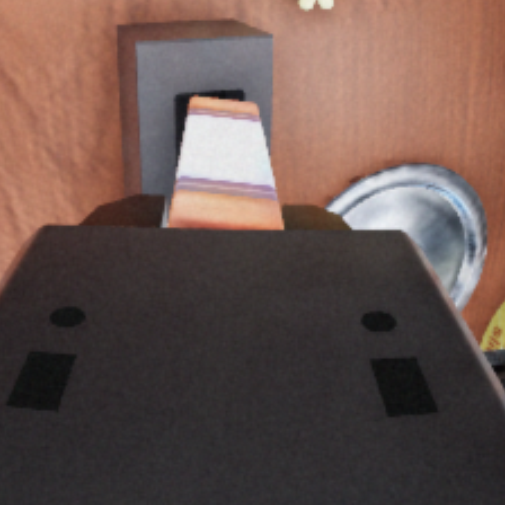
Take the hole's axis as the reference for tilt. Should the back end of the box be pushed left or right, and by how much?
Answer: Right, 17°
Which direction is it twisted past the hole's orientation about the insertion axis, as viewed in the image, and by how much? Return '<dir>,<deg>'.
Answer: clockwise,7
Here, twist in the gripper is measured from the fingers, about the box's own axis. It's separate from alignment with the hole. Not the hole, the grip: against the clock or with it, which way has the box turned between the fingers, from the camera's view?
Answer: with
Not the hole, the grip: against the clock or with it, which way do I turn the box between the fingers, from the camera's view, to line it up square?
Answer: against
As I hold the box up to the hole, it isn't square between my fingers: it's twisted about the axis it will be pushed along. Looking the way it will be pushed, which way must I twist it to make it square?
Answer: Counterclockwise
